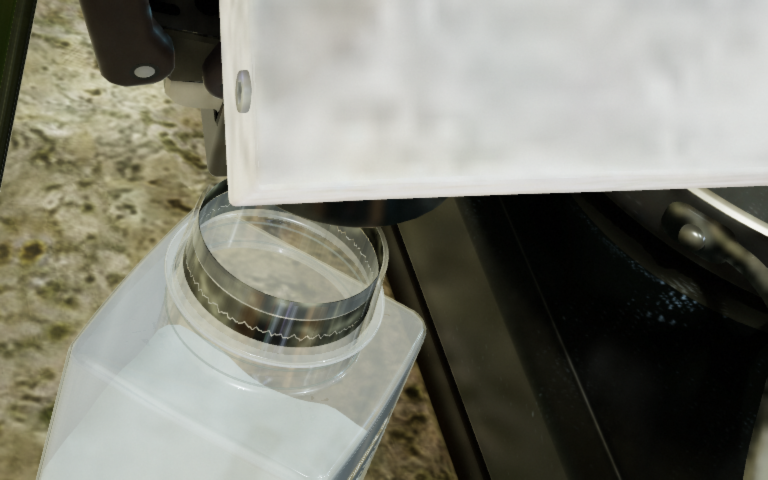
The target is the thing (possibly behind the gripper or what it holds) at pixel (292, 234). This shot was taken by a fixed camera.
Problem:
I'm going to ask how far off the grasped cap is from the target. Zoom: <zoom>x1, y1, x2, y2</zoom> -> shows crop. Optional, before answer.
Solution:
<zoom>120, 50, 550, 480</zoom>
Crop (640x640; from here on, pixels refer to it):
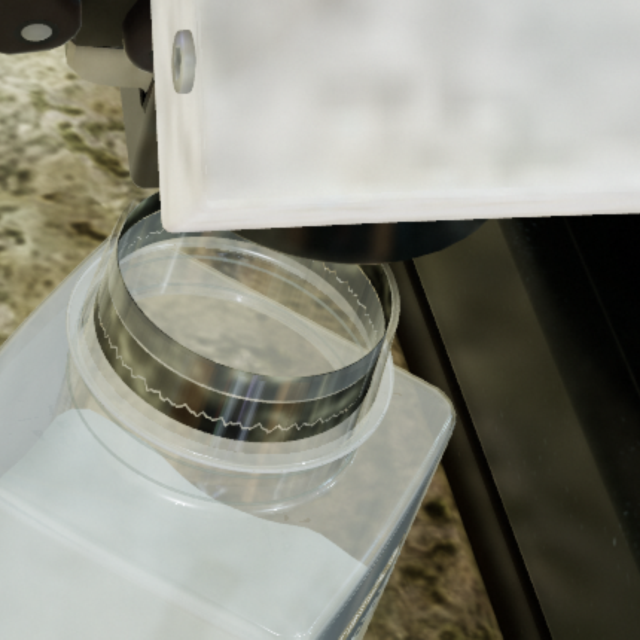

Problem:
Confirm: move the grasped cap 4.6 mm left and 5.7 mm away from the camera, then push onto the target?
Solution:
Not yet. Tilt the grasped cap's rear end 8 degrees right, pivoting on its bottom. Then make that move, and guide it straight on.

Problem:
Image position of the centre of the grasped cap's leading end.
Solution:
[333, 144]

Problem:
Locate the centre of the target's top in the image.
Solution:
[256, 274]

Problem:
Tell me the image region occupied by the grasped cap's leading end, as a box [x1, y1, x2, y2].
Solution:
[154, 34, 510, 267]

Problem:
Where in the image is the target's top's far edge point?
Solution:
[288, 185]

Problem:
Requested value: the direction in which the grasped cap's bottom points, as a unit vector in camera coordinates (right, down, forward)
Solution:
[-0.15, 0.73, 0.67]

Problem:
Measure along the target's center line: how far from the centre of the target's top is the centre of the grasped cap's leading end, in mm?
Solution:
34.6 mm

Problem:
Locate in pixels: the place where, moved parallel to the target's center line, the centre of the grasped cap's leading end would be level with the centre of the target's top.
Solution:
[275, 305]
